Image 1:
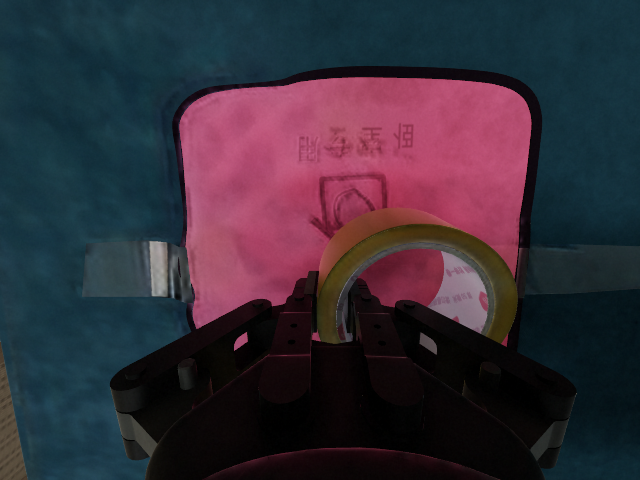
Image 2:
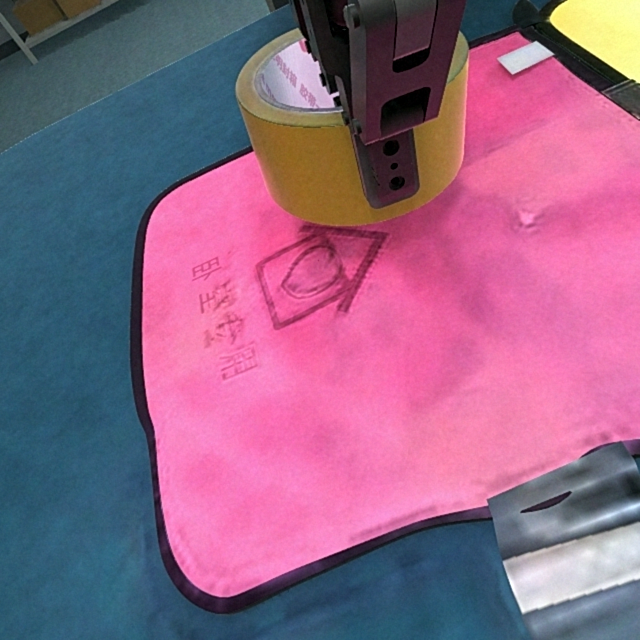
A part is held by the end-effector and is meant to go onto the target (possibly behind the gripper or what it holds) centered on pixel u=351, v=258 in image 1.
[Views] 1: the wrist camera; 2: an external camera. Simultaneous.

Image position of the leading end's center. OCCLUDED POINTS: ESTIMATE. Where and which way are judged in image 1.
[391, 275]
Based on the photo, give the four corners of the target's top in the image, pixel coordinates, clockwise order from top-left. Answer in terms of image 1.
[172, 77], [538, 73], [502, 410], [199, 408]
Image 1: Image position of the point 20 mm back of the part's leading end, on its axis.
[399, 288]
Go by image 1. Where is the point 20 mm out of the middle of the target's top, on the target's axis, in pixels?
[354, 263]
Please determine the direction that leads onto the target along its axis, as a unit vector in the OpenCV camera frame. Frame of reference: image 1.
[0.01, -0.14, 0.99]
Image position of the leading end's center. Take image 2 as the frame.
[357, 159]
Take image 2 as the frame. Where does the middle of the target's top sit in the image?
[382, 242]
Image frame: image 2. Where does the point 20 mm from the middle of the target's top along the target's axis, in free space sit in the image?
[373, 214]
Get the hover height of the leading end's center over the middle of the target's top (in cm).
3.67
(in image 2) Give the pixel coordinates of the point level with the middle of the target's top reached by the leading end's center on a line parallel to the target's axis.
[376, 212]
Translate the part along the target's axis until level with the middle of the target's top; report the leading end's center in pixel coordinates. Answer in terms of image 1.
[379, 263]
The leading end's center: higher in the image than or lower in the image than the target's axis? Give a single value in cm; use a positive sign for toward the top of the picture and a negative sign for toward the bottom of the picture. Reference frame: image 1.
-0.43
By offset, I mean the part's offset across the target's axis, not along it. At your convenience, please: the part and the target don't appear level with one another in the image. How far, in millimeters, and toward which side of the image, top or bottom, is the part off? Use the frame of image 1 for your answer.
Toward the bottom, 4.3 mm
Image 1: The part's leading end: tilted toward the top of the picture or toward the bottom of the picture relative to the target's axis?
up
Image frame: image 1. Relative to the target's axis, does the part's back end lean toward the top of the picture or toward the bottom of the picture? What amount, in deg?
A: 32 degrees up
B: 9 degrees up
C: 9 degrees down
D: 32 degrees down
C
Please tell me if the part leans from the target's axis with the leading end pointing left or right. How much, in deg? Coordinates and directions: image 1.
1 degree right
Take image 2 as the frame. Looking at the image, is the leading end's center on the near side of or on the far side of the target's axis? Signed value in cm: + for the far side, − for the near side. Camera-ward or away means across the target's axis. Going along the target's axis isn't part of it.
2.43
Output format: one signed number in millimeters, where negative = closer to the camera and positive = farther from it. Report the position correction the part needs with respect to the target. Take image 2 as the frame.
-24.3
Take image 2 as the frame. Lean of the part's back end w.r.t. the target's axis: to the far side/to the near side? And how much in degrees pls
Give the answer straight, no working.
0 degrees
